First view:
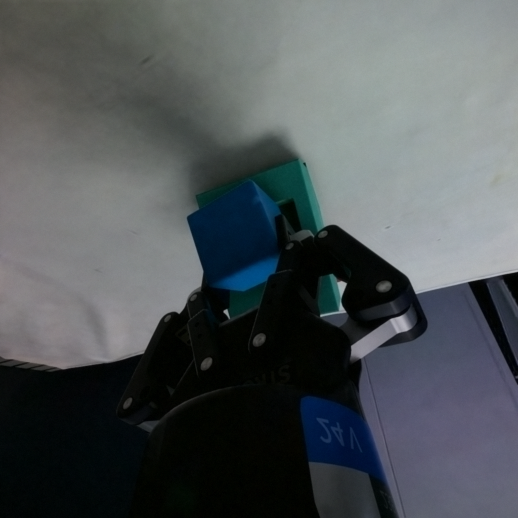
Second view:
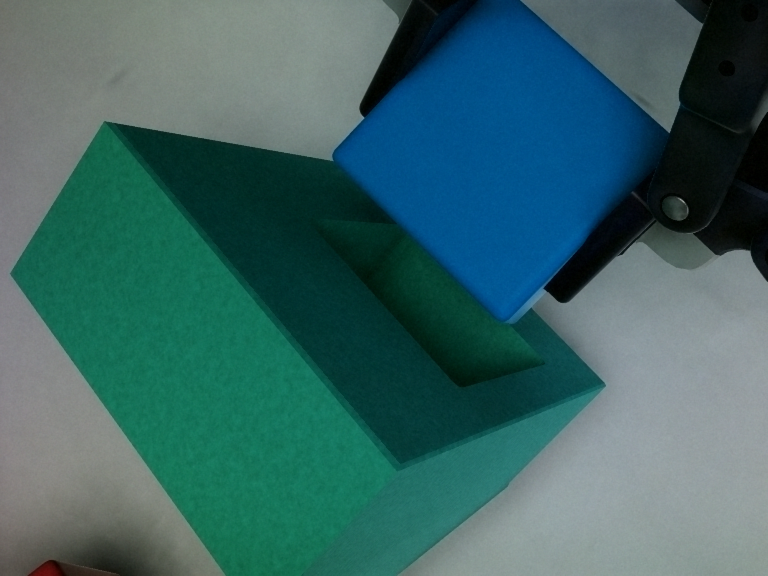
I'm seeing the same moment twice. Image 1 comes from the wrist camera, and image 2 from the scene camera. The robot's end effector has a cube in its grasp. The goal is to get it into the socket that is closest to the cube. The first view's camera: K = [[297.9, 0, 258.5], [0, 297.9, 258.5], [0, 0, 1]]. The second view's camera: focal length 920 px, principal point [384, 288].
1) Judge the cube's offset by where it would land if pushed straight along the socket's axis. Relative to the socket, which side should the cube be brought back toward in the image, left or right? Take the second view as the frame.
Right
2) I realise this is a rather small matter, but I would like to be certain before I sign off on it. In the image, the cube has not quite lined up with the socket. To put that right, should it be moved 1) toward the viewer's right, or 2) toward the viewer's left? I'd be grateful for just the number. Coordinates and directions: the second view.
1
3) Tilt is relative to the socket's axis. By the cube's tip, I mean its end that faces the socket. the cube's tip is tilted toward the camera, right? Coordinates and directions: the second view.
yes
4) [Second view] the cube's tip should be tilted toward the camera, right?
no
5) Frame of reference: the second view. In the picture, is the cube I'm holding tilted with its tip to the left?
Yes
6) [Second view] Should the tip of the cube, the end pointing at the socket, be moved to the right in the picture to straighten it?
Yes
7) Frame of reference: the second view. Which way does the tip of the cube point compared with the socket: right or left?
Left
